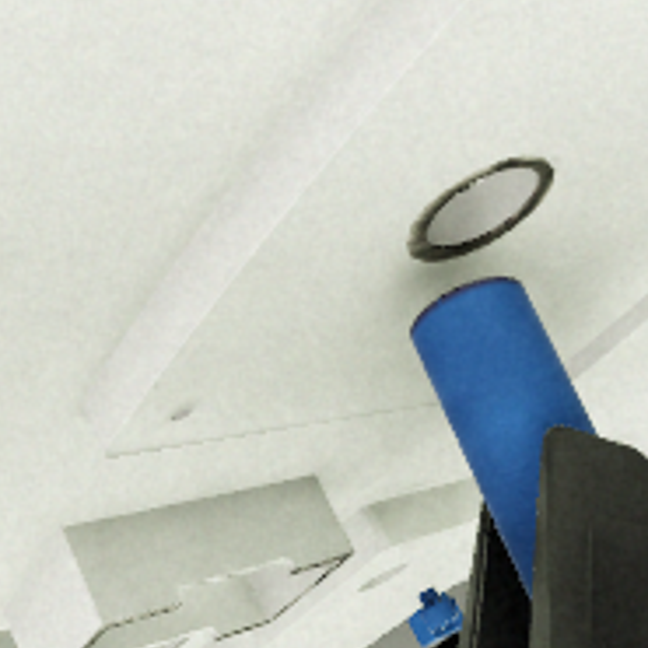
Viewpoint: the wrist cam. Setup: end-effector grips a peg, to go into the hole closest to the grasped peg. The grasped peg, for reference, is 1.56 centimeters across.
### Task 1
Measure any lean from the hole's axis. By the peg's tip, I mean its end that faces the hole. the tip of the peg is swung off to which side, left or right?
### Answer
right
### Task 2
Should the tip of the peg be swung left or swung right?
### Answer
It should be swung left.
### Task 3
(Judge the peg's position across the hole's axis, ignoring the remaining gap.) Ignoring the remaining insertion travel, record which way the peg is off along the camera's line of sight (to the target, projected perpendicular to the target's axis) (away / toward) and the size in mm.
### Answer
Toward, 3.8 mm
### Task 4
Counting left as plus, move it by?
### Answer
-8.7 mm
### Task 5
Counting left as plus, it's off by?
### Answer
8.7 mm
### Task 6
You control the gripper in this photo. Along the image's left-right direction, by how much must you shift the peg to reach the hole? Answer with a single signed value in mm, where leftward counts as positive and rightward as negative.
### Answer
-8.7 mm
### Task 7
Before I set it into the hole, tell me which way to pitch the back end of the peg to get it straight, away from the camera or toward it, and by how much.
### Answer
Away from the camera by 3°
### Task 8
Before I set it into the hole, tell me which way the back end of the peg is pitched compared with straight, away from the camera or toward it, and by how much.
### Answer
Toward the camera by 3°
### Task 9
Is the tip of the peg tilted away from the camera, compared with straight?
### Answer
Yes
